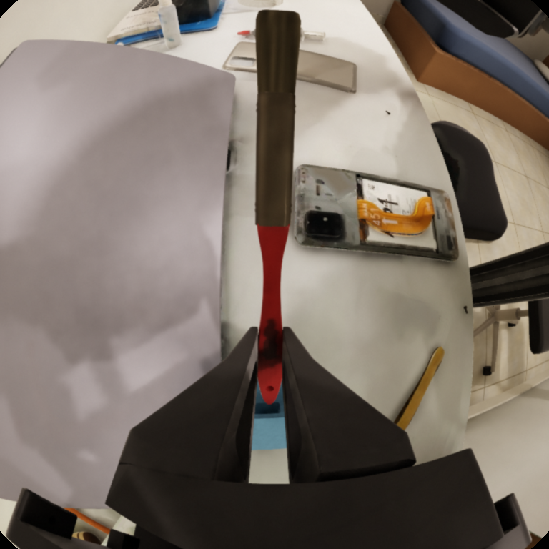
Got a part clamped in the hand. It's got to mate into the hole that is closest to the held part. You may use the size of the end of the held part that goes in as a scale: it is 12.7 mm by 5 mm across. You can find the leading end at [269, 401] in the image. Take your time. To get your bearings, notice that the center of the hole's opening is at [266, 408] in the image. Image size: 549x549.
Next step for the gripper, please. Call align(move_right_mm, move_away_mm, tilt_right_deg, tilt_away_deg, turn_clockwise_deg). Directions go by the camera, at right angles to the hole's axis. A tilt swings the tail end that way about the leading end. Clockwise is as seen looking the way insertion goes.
align(-1.6, -3.1, 1, 1, -2)
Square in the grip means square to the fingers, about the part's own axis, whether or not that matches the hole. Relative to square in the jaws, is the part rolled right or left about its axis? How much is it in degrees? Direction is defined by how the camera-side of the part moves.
Right, 3 deg
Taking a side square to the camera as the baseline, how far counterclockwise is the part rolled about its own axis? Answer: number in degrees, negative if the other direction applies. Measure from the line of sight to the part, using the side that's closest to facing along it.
4
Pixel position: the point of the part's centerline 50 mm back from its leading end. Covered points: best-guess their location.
[270, 331]
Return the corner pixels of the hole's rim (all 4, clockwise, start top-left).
[251, 403], [279, 402], [280, 413], [252, 414]
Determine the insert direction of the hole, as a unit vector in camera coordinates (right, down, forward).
[-0.05, 0.91, 0.41]
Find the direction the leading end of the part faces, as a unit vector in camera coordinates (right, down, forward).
[-0.02, 0.90, 0.43]
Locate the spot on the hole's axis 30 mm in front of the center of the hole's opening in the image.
[267, 370]
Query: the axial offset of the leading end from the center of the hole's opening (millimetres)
2 mm
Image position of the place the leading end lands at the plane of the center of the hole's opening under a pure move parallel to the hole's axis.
[269, 403]
